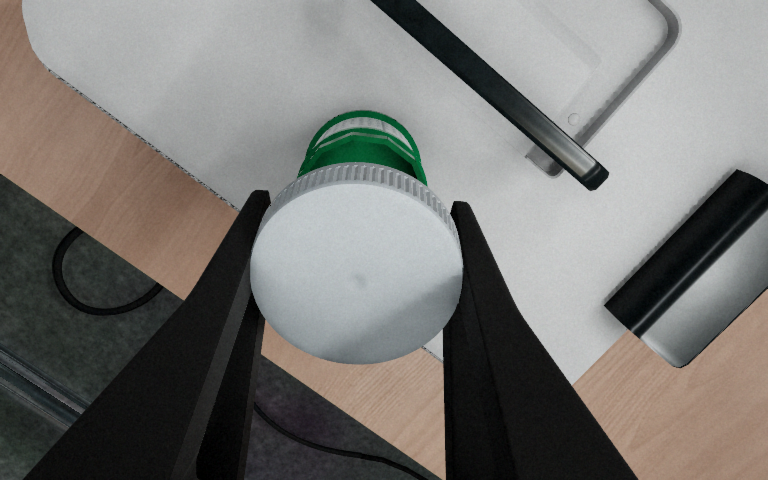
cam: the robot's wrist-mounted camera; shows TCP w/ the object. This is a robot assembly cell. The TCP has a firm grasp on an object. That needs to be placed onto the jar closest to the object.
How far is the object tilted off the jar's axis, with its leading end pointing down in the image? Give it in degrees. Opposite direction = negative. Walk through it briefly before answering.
Leading end at [358, 257]
10 mm back along its center line: [355, 284]
If it were straight, that would be at [357, 274]
The difference has a component of 10.2 px down in the image
At about 5.03 px/mm, that's 10.2 / 5.03 = 2.0 mm
Its rear end leans asin(2.0 / 10) = 12° that way, so its leading end points up in the image
So: -12
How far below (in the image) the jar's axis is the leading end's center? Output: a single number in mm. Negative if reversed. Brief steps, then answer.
Leading end at [358, 257], jar at [361, 202]
Gap along the axis ≈ 38.4 mm
Pushed straight on, it lands at [360, 211]
Its miss has a component of 8.4 px down in the image
Scale that way ≈ 3.73 px/mm
Offset = 8.4 / 3.73 = 2.3 mm
So: 2.3
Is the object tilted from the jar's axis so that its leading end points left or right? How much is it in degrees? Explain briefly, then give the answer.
Leading end at [358, 257]
10 mm back along its center line: [355, 284]
If it were straight, that would be at [357, 274]
The difference has a component of 1.7 px left
At about 5.36 px/mm, that's 1.7 / 5.36 = 0.3 mm
Its rear end leans asin(0.3 / 10) = 2° that way, so its leading end points right
So: right, 2°
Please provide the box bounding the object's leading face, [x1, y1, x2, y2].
[256, 162, 460, 339]
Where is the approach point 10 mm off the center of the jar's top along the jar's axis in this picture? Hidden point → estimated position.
[361, 212]
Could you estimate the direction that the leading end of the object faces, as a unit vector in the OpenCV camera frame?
[0.01, -0.48, 0.88]
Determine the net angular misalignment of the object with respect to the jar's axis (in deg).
12°
